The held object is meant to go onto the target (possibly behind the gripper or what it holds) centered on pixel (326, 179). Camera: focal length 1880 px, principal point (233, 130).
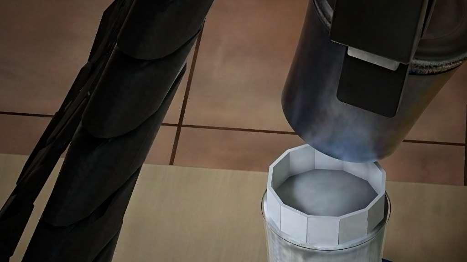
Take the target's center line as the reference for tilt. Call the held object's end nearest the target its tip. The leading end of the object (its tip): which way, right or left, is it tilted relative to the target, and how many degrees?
Left, 18°

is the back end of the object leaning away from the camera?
no

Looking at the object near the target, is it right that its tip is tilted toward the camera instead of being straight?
No

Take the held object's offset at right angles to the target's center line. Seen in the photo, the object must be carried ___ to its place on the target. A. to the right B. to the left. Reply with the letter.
B

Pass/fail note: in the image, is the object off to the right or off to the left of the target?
Off to the right

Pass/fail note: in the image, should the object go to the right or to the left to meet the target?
To the left

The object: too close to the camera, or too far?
Too far

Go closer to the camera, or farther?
Closer.
